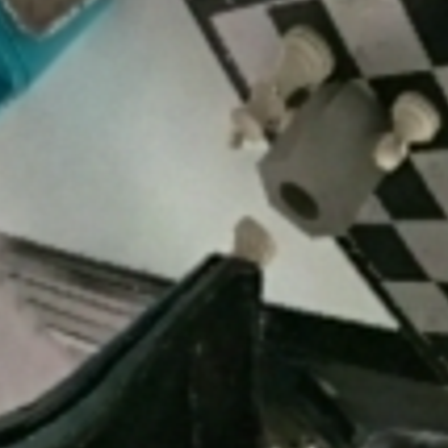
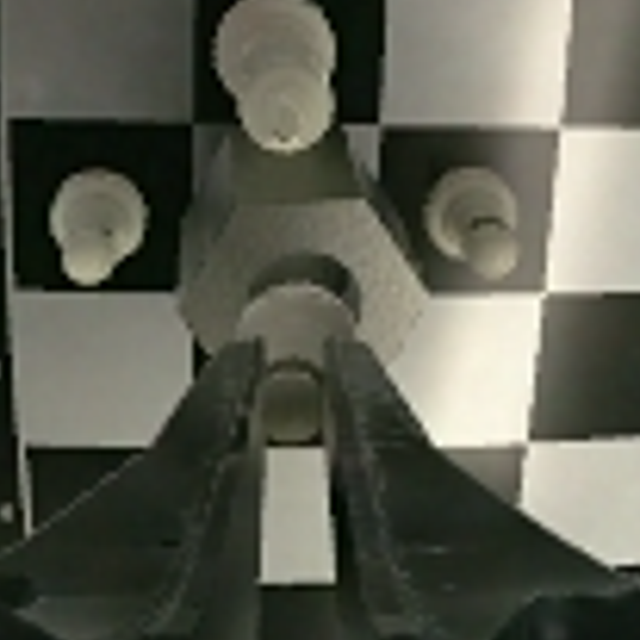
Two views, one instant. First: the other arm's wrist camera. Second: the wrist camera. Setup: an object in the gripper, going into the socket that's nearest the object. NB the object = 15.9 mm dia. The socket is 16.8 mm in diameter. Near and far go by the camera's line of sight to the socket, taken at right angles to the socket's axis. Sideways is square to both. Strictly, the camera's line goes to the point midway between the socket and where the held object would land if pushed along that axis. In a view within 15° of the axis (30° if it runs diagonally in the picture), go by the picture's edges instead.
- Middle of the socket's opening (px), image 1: (299, 201)
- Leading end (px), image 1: (259, 236)
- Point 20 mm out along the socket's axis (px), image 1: (266, 248)
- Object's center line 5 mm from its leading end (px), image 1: (250, 247)
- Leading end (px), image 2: (298, 340)
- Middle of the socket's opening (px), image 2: (304, 305)
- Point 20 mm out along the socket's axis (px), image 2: (315, 369)
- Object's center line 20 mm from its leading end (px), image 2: (290, 405)
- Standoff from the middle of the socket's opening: 18.1 mm
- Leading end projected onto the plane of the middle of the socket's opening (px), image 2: (290, 284)
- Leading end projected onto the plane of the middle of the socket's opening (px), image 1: (289, 193)

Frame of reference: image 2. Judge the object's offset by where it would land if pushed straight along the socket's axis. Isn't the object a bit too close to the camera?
Yes

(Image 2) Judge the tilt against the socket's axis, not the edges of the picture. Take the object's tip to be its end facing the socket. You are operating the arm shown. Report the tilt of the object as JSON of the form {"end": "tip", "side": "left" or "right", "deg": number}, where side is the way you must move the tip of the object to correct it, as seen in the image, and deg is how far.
{"end": "tip", "side": "left", "deg": 6}

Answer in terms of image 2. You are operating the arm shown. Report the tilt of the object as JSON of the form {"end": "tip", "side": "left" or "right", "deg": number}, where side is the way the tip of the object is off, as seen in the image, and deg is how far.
{"end": "tip", "side": "right", "deg": 6}

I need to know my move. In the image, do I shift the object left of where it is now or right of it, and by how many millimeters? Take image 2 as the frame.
Right of it, 1.5 mm

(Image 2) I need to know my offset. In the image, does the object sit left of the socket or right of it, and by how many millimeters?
Left of it, 1.5 mm

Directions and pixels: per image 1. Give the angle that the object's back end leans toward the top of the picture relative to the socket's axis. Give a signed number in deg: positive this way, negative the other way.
6

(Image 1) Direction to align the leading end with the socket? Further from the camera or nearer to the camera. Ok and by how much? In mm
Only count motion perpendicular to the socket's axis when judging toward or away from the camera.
Nearer, 0.3 mm

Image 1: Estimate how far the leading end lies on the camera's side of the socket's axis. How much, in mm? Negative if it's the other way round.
-0.3
